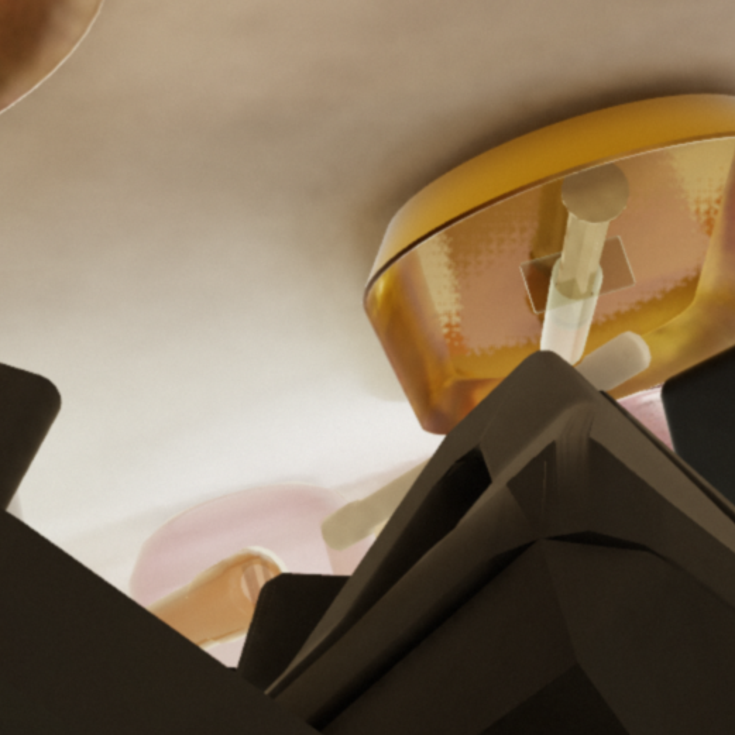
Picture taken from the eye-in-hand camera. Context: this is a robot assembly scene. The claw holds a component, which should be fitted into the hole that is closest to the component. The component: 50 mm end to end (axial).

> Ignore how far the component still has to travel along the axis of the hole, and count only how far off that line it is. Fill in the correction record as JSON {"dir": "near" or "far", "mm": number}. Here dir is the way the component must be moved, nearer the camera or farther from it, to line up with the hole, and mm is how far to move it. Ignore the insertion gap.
{"dir": "near", "mm": 2}
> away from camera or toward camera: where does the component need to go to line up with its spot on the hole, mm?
toward camera, 2 mm
